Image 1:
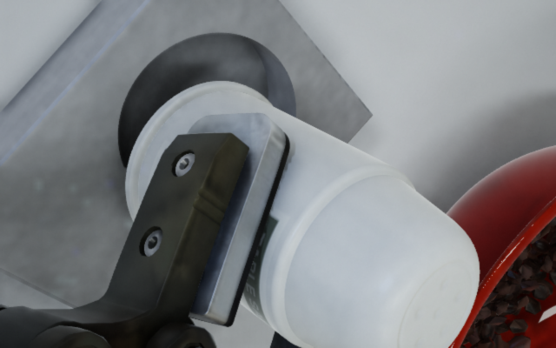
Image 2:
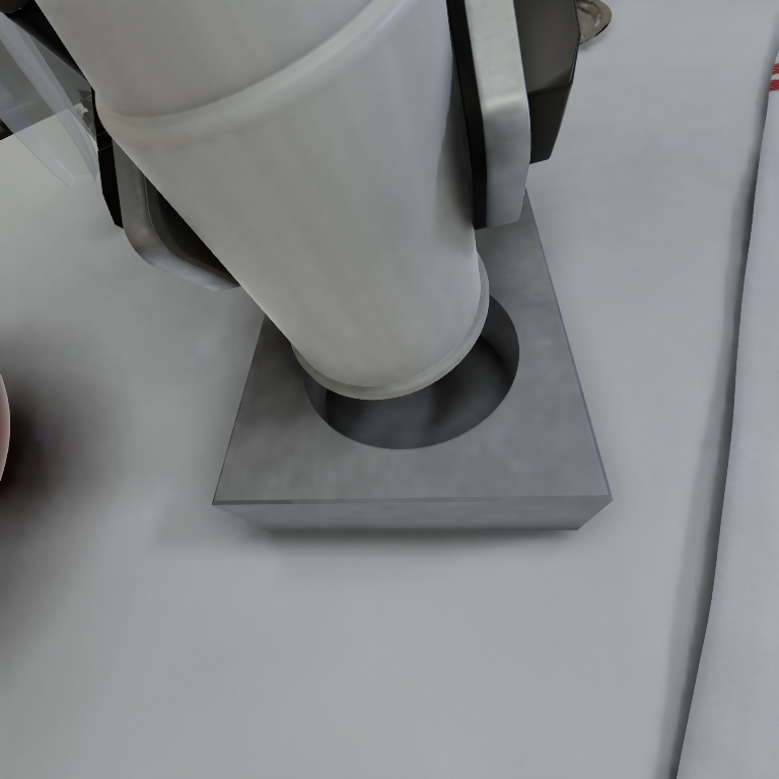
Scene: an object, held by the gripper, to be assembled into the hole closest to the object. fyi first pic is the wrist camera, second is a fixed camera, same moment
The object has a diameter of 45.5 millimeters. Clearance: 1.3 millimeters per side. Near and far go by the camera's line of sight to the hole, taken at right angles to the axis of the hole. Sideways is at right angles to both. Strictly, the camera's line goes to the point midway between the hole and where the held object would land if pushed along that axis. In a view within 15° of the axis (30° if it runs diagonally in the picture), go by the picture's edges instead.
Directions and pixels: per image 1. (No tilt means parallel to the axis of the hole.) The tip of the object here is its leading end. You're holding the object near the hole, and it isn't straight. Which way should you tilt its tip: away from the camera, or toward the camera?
away
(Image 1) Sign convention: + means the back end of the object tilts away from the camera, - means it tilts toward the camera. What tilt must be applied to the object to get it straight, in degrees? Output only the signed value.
-5
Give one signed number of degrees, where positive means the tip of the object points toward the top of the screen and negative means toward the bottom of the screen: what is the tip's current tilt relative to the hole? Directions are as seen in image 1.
-9
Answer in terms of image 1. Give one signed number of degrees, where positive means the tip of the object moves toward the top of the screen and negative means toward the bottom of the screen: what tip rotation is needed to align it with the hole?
9
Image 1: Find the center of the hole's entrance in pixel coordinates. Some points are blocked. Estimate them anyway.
[213, 127]
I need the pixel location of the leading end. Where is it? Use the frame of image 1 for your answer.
[209, 169]
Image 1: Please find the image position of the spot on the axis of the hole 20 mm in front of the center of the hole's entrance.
[246, 159]
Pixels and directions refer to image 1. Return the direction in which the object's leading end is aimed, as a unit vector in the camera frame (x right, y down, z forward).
[-0.61, -0.34, 0.71]
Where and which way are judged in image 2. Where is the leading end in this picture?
[385, 306]
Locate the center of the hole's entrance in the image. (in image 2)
[406, 348]
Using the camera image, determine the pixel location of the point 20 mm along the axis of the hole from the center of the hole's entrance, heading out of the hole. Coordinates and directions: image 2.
[390, 279]
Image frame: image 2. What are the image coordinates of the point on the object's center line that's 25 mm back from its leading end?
[343, 219]
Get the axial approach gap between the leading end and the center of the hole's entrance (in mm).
5
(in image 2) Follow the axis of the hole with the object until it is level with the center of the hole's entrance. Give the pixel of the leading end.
[389, 321]
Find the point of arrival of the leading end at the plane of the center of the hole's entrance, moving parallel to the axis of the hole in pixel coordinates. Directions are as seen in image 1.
[201, 161]
